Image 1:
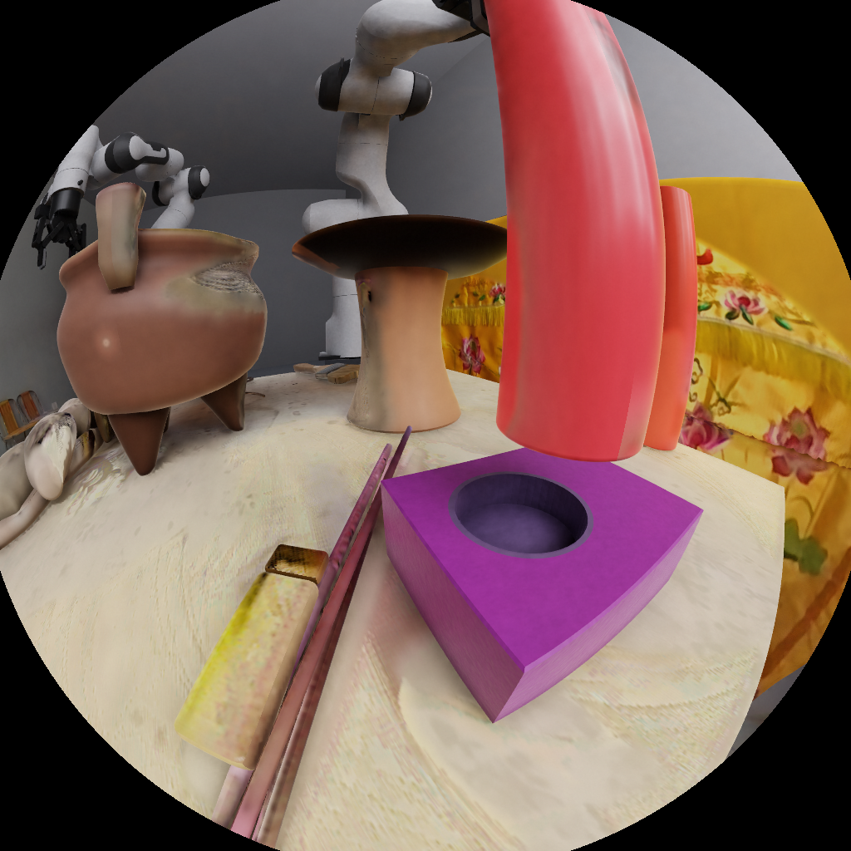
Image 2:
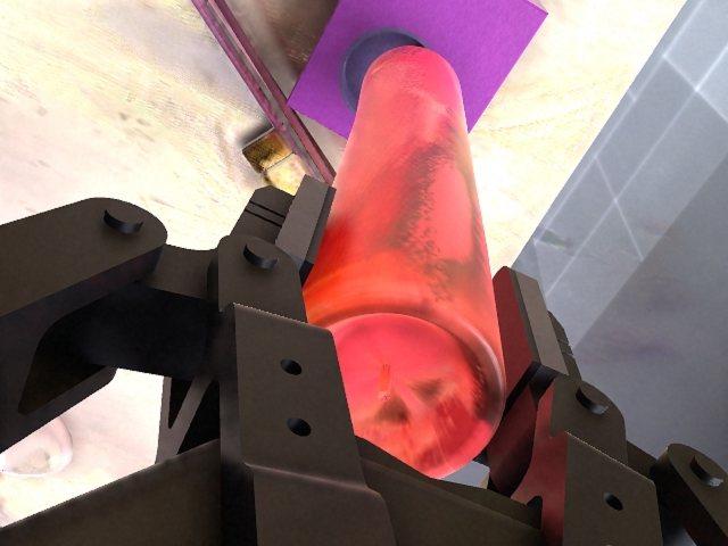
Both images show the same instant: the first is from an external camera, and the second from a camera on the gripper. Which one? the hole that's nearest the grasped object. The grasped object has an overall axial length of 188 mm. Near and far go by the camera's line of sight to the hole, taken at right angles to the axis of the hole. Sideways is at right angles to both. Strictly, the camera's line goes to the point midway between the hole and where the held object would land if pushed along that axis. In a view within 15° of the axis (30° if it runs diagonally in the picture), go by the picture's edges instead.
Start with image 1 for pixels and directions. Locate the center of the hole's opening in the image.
[522, 506]
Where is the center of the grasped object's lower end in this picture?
[569, 432]
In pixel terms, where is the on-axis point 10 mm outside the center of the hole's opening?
[527, 475]
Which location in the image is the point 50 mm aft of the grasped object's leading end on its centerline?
[580, 222]
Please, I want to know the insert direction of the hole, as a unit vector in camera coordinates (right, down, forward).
[0.00, 0.94, 0.34]
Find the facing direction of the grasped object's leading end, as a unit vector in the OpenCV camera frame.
[-0.01, 0.95, 0.32]
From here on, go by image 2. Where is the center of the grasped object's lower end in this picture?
[411, 95]
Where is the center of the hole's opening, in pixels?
[390, 80]
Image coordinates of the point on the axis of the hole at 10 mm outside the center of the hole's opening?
[388, 87]
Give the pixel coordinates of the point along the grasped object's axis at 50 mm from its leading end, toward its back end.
[405, 136]
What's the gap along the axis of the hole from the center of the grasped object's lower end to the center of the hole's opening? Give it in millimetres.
24.0 mm
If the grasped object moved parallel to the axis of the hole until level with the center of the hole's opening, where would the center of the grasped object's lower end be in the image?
[412, 78]
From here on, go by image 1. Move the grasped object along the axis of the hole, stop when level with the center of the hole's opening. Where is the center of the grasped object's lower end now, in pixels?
[552, 514]
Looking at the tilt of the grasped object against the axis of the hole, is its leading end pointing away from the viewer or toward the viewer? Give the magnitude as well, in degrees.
Toward, 1 degree
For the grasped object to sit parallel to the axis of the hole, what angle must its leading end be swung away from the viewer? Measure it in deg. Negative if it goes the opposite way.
1
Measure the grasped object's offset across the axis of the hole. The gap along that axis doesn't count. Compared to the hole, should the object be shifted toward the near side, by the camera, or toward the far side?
Toward the far side, 0.9 mm.
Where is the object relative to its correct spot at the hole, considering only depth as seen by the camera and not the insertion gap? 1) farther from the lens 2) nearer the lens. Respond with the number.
2
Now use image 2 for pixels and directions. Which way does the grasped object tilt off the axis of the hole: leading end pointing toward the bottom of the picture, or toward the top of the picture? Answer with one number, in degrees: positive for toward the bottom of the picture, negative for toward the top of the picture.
1
